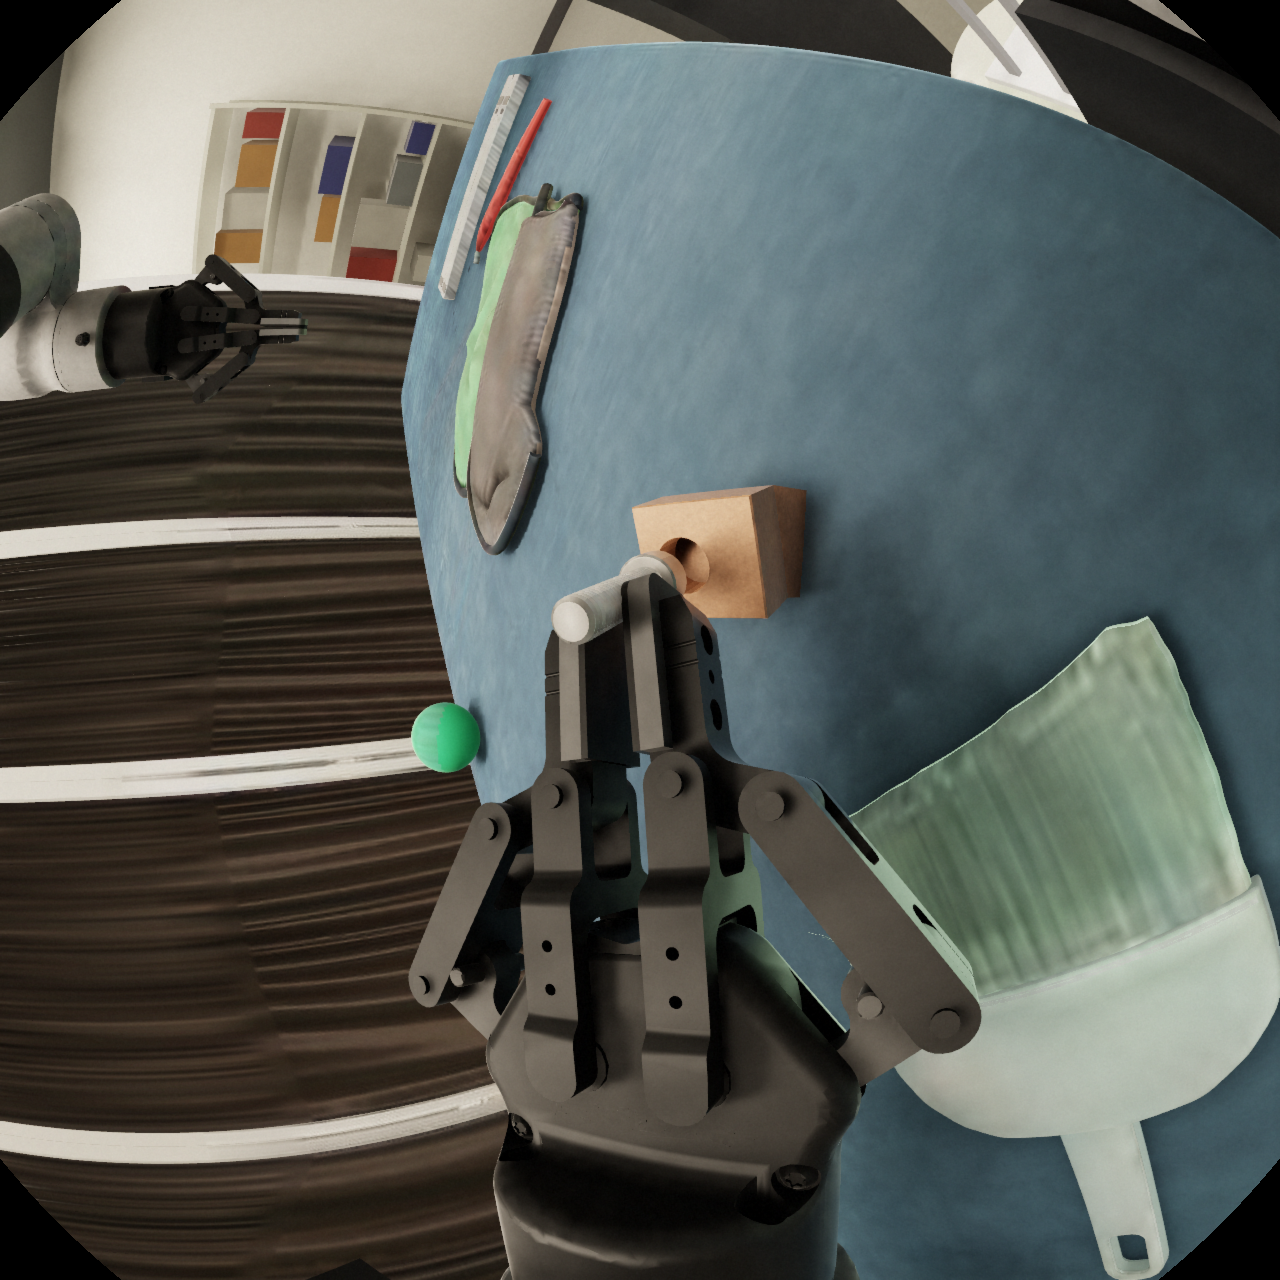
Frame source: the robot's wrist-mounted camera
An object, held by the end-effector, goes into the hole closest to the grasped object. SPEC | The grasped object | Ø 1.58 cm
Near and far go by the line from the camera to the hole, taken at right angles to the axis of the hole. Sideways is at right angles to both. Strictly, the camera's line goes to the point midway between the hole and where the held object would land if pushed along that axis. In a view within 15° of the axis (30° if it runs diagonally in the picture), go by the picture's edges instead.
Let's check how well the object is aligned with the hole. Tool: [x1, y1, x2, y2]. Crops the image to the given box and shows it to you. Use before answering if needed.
[540, 460, 810, 730]
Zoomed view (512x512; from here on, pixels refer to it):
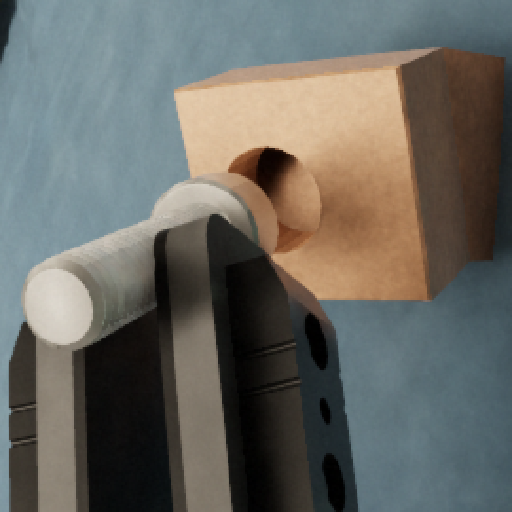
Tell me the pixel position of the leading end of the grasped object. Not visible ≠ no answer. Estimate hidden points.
[226, 226]
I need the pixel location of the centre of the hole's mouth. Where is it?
[270, 200]
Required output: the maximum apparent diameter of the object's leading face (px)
113
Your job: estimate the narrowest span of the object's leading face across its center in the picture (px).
104
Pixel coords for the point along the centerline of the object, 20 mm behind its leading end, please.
[171, 252]
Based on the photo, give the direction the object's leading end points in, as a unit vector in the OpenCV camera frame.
[0.37, -0.26, 0.89]
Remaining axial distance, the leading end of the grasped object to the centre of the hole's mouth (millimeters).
14 mm
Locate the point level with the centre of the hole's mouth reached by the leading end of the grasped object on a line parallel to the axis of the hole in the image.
[273, 198]
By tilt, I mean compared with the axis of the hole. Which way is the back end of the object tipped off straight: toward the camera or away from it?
The back end is tipped toward the camera.
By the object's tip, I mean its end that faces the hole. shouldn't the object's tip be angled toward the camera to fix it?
yes
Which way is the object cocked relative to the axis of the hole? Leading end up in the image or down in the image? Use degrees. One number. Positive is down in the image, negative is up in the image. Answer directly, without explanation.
2
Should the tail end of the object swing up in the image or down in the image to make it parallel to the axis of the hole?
down
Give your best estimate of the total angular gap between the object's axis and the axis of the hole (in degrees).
13
